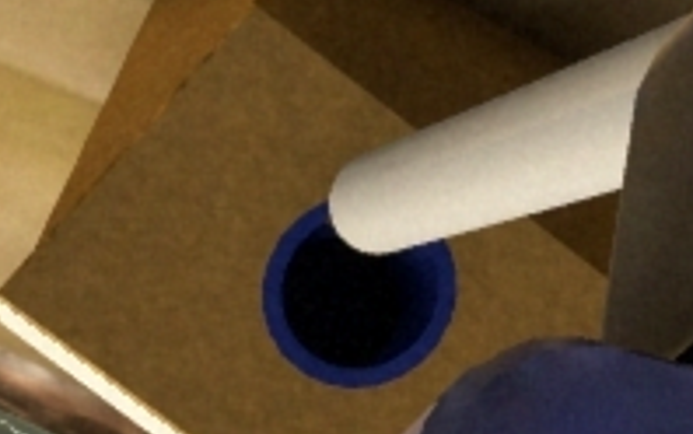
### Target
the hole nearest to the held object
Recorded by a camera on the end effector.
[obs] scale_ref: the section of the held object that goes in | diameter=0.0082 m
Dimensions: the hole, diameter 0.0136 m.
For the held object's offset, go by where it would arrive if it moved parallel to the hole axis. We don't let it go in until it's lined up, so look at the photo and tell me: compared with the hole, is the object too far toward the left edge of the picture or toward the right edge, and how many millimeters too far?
Toward the left edge, 3.6 mm
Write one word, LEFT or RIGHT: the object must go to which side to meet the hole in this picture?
RIGHT
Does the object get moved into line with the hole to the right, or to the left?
right
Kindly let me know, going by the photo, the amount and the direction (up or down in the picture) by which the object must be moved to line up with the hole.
Down, 5.6 mm
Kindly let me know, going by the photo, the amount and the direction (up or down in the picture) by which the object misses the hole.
Up, 5.6 mm
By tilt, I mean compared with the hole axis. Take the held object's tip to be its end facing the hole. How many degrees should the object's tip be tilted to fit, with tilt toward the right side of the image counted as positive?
8°
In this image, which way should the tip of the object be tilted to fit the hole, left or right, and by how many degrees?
Right, 8 degrees
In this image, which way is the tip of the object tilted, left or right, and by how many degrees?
Left, 8 degrees
